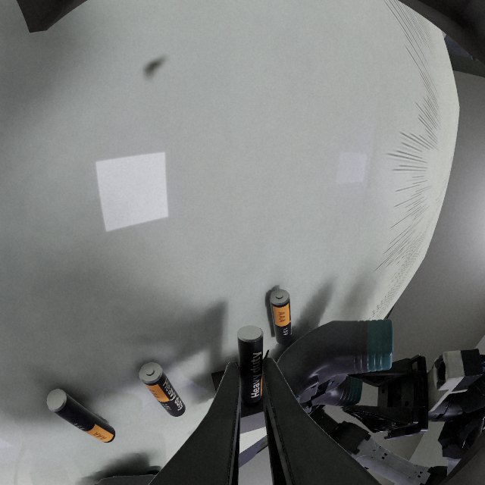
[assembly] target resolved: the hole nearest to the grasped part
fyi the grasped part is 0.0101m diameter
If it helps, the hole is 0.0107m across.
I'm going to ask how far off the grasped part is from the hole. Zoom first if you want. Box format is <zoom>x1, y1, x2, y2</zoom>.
<zoom>200, 320, 300, 420</zoom>
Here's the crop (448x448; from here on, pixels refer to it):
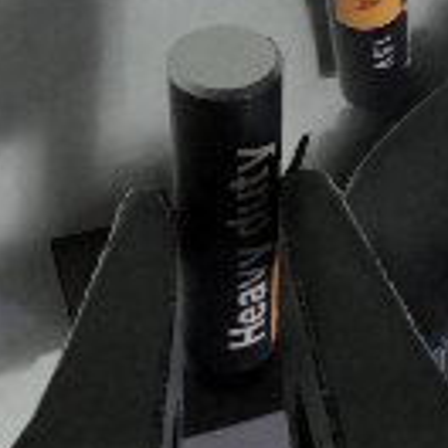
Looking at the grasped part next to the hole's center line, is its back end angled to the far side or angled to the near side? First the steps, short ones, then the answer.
If it were straight, the grasped part would be seen about 22° from end-on
It's seen about 34° from end-on
Its back end leans 34 - 22 = 12° to the far side, so its leading end points to the near side
Answer: far side
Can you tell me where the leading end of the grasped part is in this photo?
(229, 344)
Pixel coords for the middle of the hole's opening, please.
(229, 350)
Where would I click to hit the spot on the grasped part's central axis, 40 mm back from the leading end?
(225, 92)
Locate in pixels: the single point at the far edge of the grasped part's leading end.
(230, 311)
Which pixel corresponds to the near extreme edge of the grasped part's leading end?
(228, 379)
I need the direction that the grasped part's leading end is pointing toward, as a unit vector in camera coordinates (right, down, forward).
[0.03, 0.95, 0.32]
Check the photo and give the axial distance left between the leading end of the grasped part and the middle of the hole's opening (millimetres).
1.3 mm
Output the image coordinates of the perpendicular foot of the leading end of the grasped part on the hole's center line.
(229, 346)
